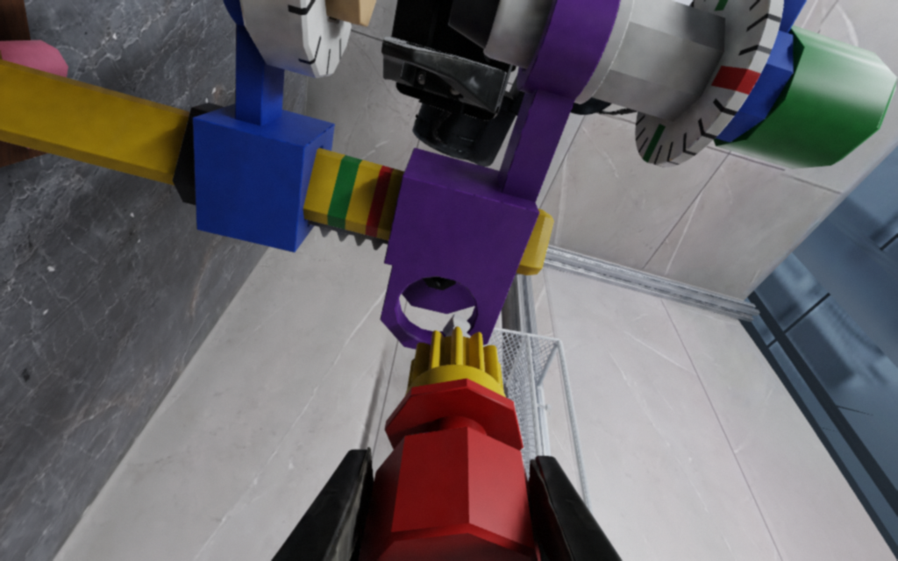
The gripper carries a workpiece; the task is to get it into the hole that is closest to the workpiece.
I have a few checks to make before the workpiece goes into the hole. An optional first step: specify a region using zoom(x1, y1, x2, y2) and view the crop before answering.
zoom(350, 240, 530, 420)
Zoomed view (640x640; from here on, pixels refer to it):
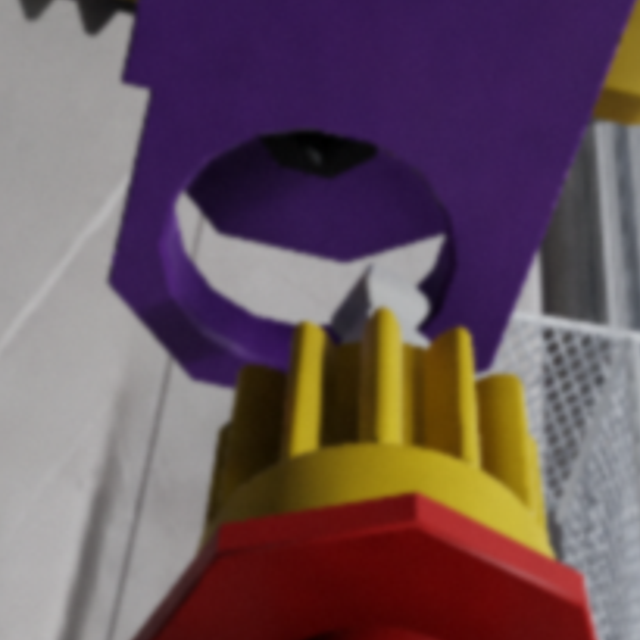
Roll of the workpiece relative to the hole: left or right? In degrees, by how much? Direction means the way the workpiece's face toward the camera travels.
Left, 14.7°
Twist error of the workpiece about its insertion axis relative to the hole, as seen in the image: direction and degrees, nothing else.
counterclockwise 14.7°
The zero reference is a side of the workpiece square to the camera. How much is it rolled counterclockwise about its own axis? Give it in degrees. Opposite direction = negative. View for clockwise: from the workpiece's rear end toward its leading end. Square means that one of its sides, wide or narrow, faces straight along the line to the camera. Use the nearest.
-31.2
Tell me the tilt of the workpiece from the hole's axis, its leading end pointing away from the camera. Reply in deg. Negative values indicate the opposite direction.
1.3
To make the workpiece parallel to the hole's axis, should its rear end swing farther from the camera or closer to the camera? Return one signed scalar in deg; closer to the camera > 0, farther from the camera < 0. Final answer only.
-1.3
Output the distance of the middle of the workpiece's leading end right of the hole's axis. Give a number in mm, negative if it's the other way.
7
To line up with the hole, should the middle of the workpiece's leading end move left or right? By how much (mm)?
Left, 7 mm
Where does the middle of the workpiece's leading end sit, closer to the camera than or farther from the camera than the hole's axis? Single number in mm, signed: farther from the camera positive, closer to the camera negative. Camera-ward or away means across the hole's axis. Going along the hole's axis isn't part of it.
0
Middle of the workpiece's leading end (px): [380, 286]
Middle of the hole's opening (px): [320, 119]
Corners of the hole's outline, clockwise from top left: [273, 118], [320, 78], [367, 121], [320, 159]
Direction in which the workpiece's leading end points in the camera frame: [0.03, -0.48, 0.87]
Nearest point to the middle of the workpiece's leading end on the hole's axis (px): [305, 282]
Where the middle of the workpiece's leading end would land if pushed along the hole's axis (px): [383, 123]
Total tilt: 1.3°
